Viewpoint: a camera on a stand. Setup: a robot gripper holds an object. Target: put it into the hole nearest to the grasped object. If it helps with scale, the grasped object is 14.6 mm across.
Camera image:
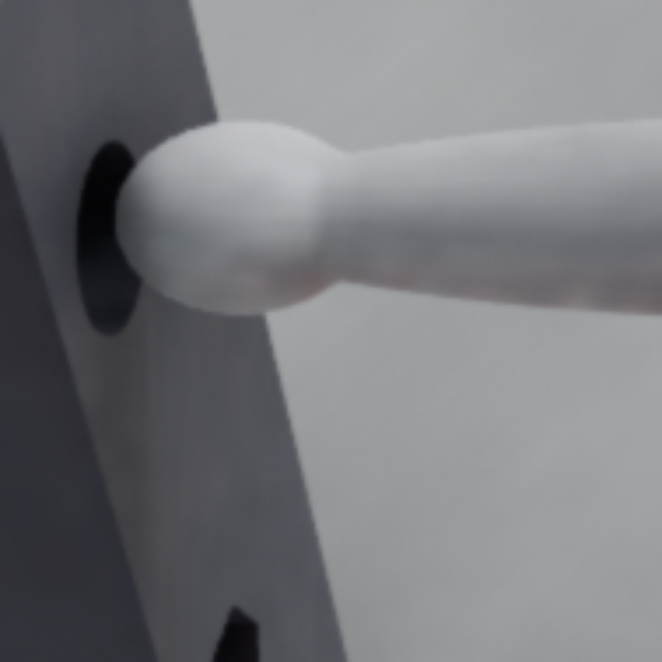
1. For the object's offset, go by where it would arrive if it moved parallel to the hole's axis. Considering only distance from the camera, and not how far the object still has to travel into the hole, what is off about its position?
It is too close to the camera
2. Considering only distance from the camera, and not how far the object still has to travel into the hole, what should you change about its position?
Move it farther from the camera
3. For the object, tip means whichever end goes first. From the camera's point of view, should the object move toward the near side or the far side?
Toward the far side.
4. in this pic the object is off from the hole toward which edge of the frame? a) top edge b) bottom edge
a
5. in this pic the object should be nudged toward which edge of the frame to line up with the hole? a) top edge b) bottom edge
b
